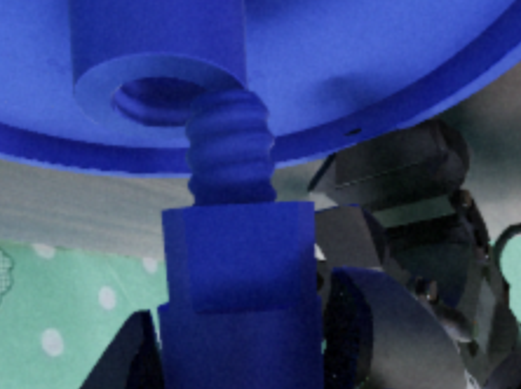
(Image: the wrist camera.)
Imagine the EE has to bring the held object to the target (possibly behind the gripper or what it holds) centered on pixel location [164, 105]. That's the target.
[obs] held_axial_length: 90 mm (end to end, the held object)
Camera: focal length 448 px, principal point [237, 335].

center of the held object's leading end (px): [226, 99]
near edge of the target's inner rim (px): [159, 77]
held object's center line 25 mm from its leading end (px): [233, 206]
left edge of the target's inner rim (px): [113, 106]
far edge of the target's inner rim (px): [168, 127]
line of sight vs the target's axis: 64°
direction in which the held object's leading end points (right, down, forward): [-0.06, -0.98, -0.20]
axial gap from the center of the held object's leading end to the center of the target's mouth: 2 mm
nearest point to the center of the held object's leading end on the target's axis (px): [165, 113]
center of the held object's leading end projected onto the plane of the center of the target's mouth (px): [226, 91]

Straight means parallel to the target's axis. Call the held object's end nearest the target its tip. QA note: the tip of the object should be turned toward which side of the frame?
Right

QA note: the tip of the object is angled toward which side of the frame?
Left

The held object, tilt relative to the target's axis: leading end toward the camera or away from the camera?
toward

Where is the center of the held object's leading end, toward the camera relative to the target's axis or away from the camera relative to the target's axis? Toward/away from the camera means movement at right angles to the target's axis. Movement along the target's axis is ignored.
toward
